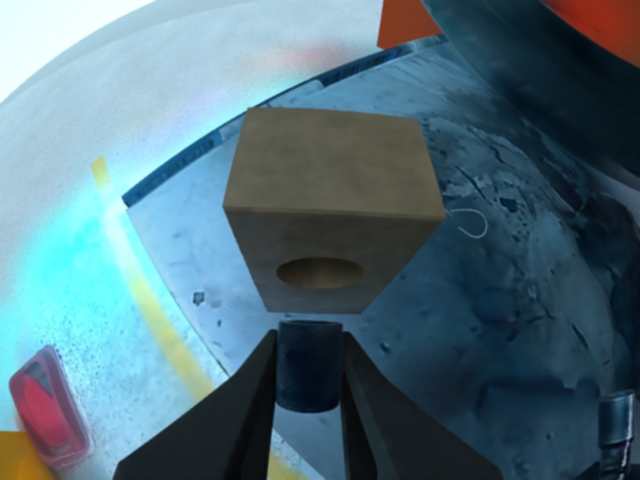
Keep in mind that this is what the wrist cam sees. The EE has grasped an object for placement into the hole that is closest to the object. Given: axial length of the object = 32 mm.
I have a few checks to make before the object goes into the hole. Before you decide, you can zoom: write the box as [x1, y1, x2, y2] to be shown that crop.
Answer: [190, 230, 410, 450]
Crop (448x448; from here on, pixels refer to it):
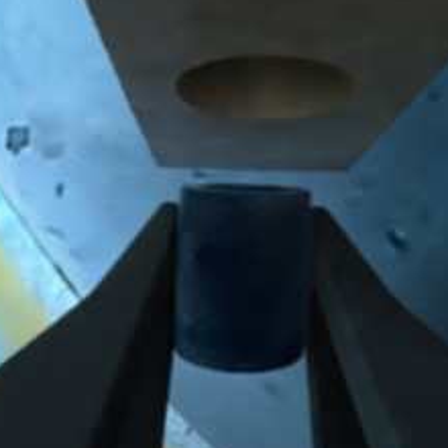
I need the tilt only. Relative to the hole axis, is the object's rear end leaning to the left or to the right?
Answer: Left
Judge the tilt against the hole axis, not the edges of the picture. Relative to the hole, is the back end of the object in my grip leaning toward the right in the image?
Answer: No
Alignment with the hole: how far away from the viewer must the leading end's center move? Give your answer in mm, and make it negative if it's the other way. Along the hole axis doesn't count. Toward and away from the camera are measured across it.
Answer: -19.5
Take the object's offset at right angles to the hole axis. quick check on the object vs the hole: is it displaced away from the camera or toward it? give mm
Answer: away from the camera, 19.5 mm
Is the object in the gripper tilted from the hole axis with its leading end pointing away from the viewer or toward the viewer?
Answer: Toward
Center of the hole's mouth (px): (266,92)
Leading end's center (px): (245,187)
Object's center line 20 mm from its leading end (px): (241,293)
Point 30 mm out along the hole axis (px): (265,287)
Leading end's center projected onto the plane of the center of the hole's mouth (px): (246,127)
